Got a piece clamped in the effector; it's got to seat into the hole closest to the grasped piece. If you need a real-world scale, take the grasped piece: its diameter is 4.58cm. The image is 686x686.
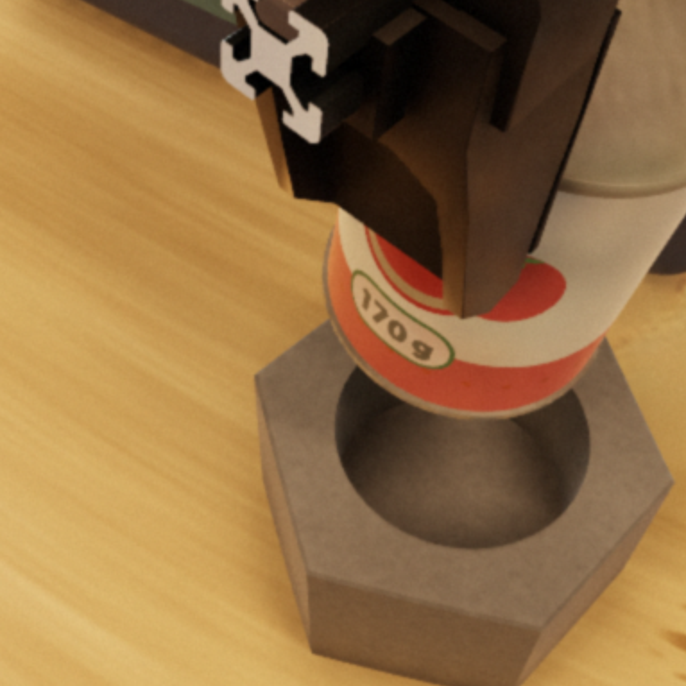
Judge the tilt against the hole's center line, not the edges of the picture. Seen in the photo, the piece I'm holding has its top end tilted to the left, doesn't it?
No

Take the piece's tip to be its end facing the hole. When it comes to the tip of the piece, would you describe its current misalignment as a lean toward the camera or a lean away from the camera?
Away

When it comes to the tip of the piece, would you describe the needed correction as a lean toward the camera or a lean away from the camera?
Toward

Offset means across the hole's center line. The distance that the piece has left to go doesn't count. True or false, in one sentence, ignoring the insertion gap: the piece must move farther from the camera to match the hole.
False, it must not move farther from the camera.

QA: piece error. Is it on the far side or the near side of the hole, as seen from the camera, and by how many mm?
Far side, 3.0 mm

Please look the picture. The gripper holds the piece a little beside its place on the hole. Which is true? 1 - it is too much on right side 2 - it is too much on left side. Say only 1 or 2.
2

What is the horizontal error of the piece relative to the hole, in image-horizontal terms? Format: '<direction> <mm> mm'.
left 4.8 mm

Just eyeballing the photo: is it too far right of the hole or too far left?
It's too far left.
